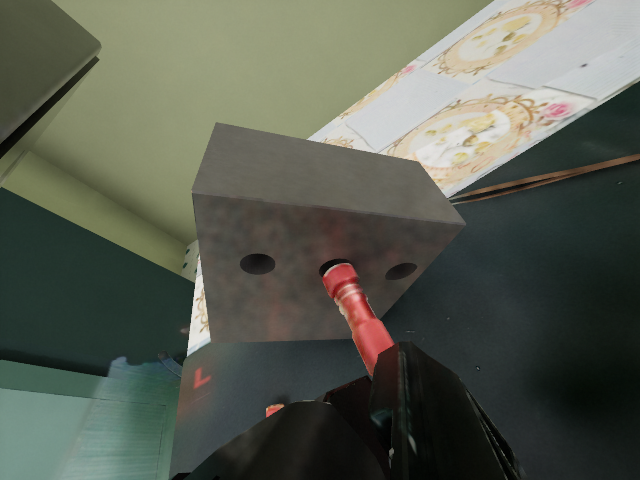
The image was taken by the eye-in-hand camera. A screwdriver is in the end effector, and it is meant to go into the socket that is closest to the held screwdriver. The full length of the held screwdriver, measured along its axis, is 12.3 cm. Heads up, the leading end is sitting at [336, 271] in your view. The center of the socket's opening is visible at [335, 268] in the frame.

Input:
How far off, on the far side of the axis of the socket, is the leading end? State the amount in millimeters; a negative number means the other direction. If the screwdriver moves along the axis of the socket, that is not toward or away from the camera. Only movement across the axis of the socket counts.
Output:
-0.2
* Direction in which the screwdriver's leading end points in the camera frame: [-0.36, -0.67, 0.65]
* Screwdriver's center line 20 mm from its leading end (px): [355, 307]
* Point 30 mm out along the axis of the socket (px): [348, 329]
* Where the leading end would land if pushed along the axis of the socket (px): [335, 268]
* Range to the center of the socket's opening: 12.0 cm
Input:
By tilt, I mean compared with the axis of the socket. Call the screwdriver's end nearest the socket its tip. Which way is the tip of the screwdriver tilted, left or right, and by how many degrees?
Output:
Left, 13.3 degrees
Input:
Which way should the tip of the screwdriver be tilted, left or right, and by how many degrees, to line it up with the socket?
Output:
Right, 13.3 degrees
